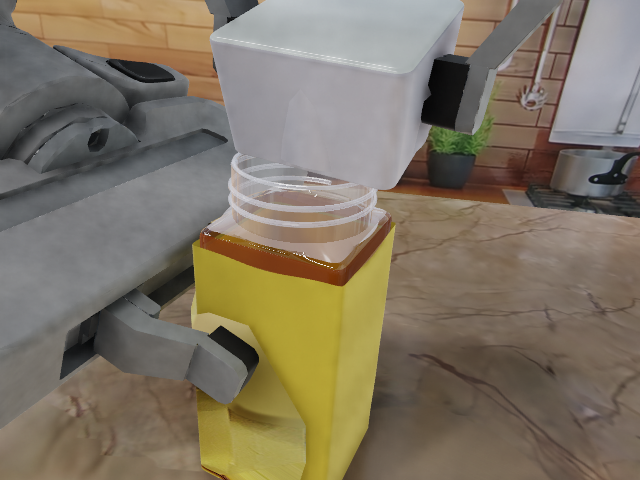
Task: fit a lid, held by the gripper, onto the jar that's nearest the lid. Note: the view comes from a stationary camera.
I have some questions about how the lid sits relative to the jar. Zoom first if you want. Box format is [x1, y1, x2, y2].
[160, 0, 550, 390]
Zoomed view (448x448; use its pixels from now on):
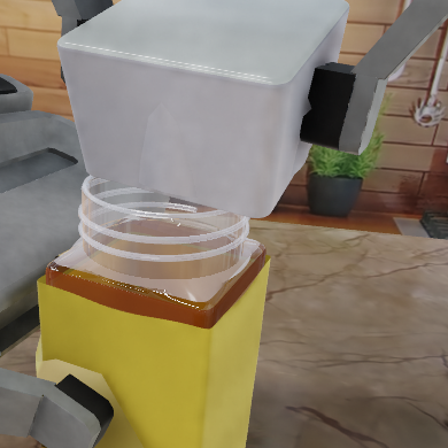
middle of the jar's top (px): (166, 185)
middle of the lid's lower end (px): (209, 148)
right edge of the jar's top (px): (249, 190)
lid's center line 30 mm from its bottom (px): (211, 38)
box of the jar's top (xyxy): [82, 162, 249, 214]
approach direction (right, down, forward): [-0.06, 0.90, 0.44]
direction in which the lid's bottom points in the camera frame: [0.01, 0.74, 0.67]
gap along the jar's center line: 12 mm
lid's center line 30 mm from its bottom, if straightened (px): (218, 31)
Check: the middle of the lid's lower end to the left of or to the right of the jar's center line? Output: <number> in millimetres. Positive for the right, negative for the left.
11
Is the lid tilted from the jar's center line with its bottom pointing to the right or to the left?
right
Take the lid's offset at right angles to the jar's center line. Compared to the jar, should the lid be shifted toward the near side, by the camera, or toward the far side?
Toward the far side, 2 mm.
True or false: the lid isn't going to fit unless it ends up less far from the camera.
False
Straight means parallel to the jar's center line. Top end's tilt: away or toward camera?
toward
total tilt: 17 deg
